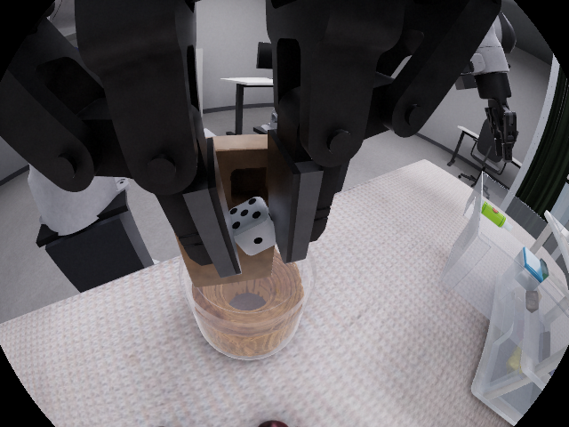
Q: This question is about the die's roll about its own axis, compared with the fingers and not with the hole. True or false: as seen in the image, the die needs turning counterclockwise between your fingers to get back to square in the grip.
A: False

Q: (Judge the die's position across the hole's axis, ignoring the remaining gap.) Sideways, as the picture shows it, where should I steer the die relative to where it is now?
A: Further right

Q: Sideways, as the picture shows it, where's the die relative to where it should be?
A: Too far left

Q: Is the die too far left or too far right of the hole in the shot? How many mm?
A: Left, 3.4 mm

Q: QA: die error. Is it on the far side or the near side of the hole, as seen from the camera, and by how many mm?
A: Far side, 9.2 mm

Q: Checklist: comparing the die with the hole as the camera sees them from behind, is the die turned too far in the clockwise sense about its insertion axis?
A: No
